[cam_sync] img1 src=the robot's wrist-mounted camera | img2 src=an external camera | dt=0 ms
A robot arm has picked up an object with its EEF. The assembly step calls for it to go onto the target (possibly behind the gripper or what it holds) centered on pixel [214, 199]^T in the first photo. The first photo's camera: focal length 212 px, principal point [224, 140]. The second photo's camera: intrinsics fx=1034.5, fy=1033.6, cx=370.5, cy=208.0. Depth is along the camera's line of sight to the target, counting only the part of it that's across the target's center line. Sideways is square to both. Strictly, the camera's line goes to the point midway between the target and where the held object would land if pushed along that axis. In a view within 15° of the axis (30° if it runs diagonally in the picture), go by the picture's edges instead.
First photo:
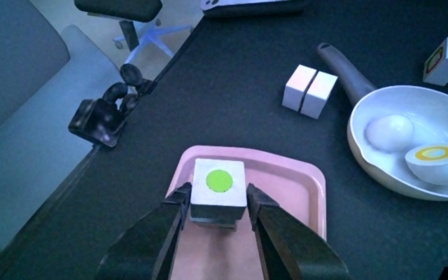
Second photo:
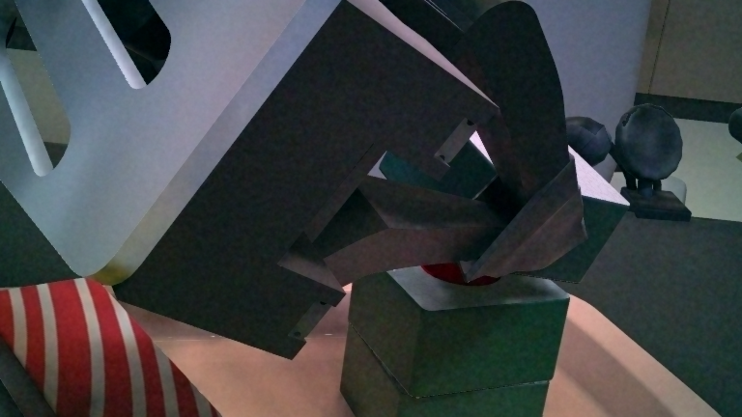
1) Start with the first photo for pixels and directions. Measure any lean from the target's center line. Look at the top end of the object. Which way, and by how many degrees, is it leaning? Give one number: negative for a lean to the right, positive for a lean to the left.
-18°
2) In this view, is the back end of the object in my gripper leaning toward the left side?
No
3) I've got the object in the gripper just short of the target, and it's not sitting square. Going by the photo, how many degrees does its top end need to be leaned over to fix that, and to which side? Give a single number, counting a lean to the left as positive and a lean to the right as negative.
18°
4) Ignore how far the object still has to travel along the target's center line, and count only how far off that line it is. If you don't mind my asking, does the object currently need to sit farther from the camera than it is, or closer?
farther
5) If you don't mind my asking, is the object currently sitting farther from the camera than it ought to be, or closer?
closer
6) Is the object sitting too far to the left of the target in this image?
No
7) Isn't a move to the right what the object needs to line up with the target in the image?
No
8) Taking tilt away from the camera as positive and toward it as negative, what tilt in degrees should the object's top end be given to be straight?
-5°
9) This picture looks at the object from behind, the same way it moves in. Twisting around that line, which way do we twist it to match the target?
Clockwise.
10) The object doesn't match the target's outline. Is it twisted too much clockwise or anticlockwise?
anticlockwise
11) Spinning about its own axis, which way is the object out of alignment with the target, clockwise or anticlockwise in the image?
It's out anticlockwise.
